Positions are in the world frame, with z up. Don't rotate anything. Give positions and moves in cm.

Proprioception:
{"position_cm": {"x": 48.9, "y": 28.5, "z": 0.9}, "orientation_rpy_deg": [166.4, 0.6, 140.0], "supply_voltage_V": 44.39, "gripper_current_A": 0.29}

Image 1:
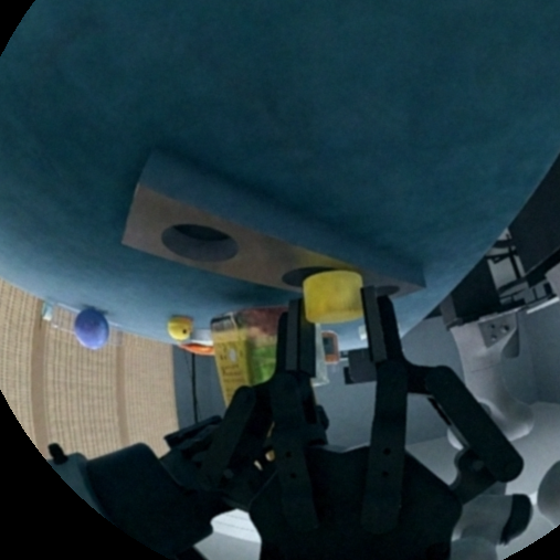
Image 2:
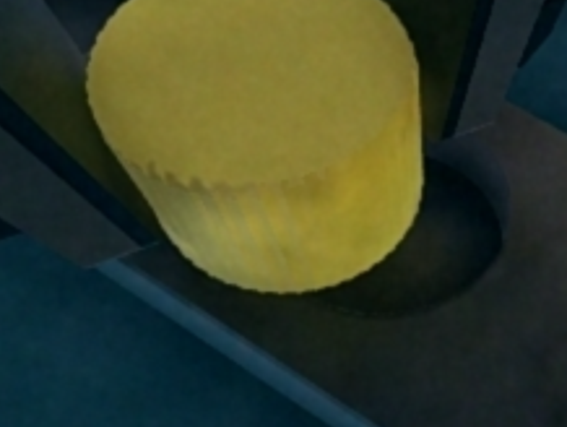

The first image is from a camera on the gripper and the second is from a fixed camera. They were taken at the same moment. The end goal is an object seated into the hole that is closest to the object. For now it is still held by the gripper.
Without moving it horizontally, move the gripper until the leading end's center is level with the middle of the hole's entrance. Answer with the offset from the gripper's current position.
{"x": 0.0, "y": 0.0, "z": -0.1}
